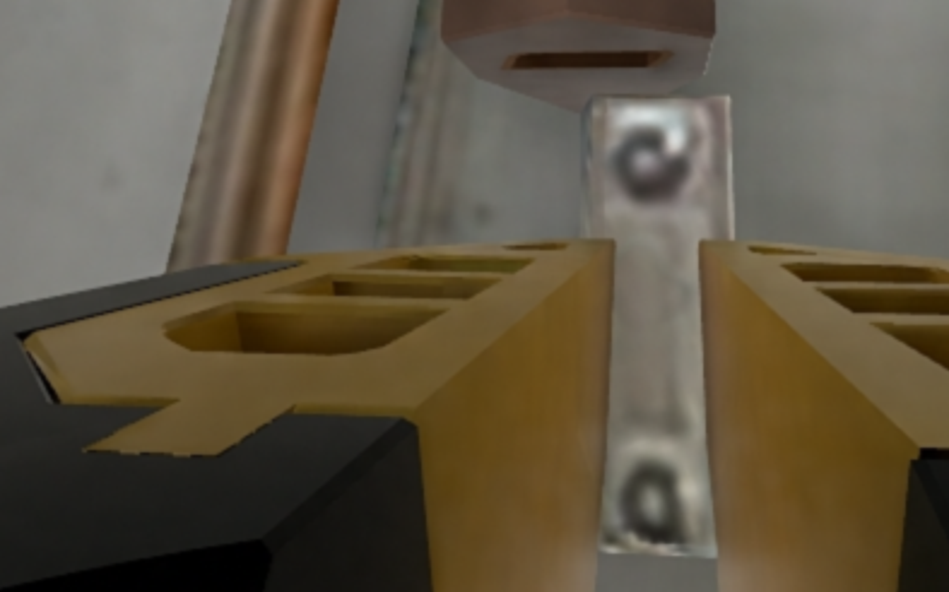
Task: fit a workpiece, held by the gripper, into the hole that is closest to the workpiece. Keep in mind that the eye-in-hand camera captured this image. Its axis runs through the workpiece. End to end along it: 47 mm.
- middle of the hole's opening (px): [583, 60]
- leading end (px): [653, 95]
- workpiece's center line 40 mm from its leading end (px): [656, 487]
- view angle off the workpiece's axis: 77°
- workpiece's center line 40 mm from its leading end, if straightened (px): [657, 485]
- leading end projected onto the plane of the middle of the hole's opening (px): [652, 52]
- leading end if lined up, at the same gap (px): [582, 102]
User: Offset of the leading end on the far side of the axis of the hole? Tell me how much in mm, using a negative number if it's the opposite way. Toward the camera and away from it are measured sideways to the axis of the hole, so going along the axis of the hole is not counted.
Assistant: -3.5
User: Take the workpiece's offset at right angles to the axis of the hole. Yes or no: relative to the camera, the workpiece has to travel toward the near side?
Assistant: No
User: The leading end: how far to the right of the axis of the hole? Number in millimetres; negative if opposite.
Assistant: 8.0
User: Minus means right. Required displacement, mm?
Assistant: 8.0 mm
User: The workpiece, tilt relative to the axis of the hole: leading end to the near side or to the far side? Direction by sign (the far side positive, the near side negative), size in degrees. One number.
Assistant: 1
